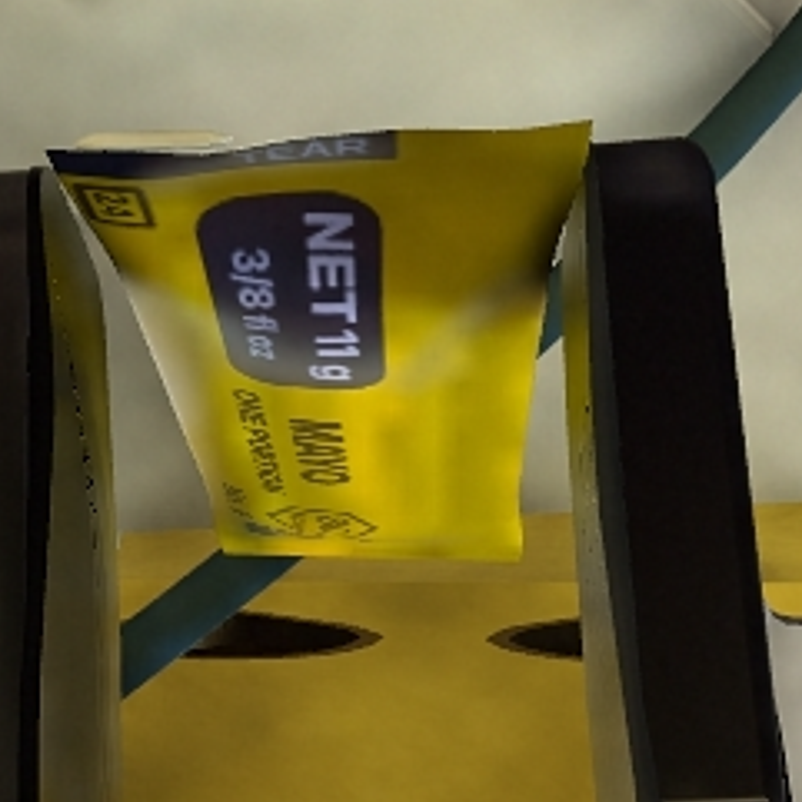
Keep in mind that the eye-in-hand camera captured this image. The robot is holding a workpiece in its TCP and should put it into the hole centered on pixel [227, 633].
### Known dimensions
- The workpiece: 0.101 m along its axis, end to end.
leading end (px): [371, 555]
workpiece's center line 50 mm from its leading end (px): [352, 404]
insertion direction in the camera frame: [0.14, 0.38, 0.91]
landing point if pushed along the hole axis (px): [407, 631]
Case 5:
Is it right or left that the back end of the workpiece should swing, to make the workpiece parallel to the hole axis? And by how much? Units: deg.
left, 6 deg
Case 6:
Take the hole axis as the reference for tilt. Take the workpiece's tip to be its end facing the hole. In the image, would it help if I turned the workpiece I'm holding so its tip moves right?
Yes
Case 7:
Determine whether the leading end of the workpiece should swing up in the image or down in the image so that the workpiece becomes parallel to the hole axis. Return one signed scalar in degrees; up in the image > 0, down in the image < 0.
-4
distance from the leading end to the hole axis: 20.6 mm
